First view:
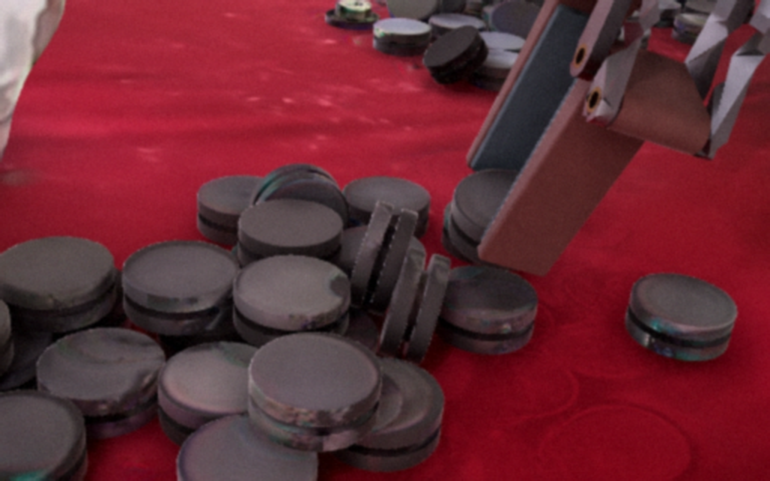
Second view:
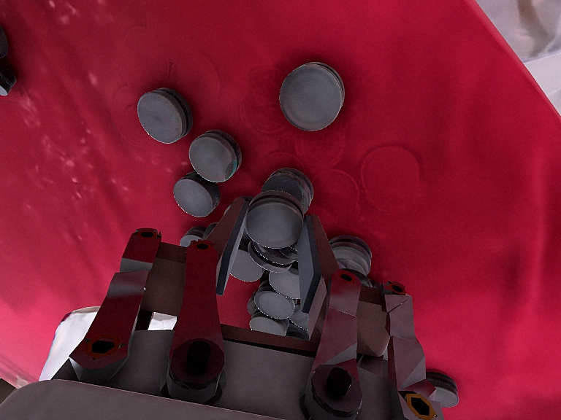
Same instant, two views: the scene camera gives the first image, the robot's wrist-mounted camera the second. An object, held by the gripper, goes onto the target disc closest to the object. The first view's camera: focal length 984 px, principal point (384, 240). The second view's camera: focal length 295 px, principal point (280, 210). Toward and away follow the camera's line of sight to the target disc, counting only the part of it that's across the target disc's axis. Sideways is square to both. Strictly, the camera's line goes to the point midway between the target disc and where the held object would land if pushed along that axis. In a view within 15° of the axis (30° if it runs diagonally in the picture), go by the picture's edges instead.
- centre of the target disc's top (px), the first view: (485, 291)
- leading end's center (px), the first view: (501, 234)
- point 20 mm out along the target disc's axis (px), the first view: (493, 235)
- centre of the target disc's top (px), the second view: (284, 198)
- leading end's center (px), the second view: (275, 213)
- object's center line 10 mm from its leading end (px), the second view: (273, 224)
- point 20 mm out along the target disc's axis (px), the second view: (274, 215)
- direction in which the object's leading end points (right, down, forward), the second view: [0.10, -0.59, 0.80]
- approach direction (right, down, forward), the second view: [0.31, -0.53, 0.79]
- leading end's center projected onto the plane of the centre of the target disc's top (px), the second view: (285, 196)
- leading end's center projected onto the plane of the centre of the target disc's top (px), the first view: (493, 292)
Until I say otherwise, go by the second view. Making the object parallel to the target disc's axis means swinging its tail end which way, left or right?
left
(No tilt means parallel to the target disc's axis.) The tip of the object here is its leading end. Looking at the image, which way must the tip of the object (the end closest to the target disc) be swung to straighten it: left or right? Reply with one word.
right
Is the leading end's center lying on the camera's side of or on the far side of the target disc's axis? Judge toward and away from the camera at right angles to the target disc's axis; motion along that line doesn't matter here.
camera's side
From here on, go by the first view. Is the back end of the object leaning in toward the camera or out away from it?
toward
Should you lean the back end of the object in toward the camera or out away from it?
away
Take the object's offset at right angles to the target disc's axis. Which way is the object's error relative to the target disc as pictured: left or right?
Right
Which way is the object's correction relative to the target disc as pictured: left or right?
Left
